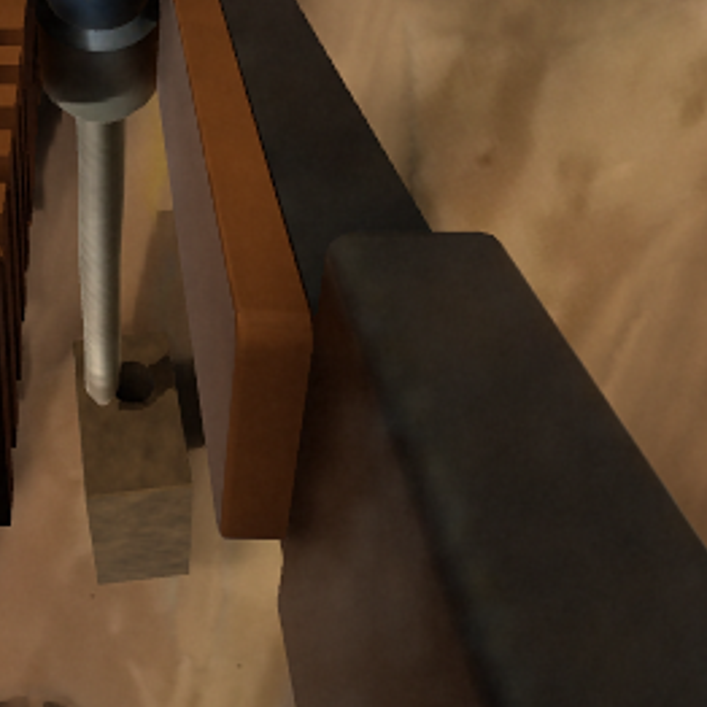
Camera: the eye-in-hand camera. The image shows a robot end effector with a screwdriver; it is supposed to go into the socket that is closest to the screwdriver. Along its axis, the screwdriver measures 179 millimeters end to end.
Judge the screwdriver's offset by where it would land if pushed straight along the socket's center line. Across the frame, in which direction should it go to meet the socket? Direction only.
right
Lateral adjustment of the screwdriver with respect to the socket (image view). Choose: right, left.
Right
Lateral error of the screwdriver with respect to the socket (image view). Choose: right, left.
Left
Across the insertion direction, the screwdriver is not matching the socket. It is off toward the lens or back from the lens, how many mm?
Toward the lens, 5.2 mm.
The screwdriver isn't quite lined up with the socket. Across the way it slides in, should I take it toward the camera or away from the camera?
away
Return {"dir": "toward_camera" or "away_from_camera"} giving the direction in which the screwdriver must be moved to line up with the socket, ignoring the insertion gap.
{"dir": "away_from_camera"}
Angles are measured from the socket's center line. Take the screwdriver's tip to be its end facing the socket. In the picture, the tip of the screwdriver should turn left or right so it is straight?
right
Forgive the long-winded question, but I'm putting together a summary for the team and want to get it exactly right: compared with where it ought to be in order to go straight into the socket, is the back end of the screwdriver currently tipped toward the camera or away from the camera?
Toward
